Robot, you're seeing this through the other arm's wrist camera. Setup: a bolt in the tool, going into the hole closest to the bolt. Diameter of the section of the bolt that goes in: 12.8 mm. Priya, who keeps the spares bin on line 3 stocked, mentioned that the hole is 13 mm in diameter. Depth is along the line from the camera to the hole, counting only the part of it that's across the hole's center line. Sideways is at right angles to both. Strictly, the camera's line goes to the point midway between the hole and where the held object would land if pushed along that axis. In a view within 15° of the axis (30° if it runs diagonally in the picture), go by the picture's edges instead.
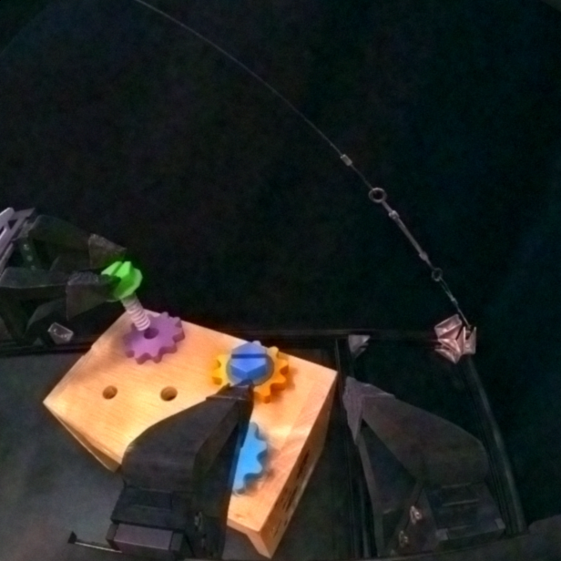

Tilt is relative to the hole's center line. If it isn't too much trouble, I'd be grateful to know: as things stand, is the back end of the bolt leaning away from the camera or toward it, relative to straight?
Toward
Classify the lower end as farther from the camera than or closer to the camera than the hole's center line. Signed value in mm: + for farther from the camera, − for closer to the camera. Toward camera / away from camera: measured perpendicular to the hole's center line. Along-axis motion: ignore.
5.5
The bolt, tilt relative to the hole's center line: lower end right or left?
Right
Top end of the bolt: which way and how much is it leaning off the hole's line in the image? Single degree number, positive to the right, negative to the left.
-6°
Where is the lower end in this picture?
[143, 326]
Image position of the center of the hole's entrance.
[151, 333]
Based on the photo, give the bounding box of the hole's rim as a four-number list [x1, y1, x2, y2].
[143, 327, 159, 339]
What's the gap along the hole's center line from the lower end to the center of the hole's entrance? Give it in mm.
5.2 mm
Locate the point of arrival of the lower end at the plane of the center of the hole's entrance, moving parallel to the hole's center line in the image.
[145, 331]
